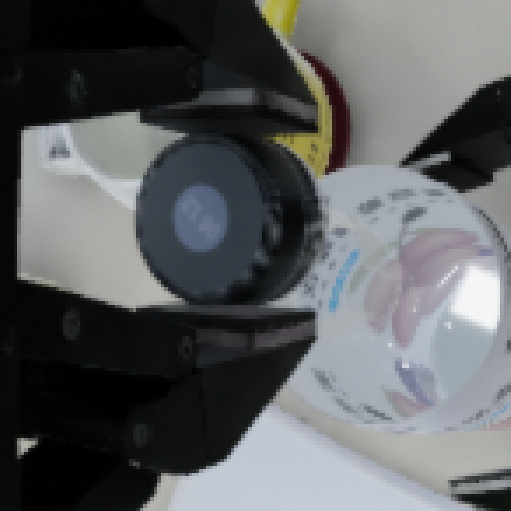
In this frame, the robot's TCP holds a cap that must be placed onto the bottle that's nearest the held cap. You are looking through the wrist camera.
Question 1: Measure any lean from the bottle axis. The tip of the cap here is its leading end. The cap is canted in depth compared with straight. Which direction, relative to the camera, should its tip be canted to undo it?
Toward the camera

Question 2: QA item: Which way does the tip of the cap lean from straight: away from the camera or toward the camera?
The tip leans 5° away from the camera.

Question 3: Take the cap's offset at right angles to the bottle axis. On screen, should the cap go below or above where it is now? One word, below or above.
below

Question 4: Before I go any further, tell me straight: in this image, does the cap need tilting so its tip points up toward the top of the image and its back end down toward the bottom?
No

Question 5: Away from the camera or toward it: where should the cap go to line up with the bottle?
Toward it

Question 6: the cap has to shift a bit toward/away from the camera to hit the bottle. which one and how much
toward, 6.5 mm

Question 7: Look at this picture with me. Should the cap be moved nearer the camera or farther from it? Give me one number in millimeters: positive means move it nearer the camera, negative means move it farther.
+6.5 mm
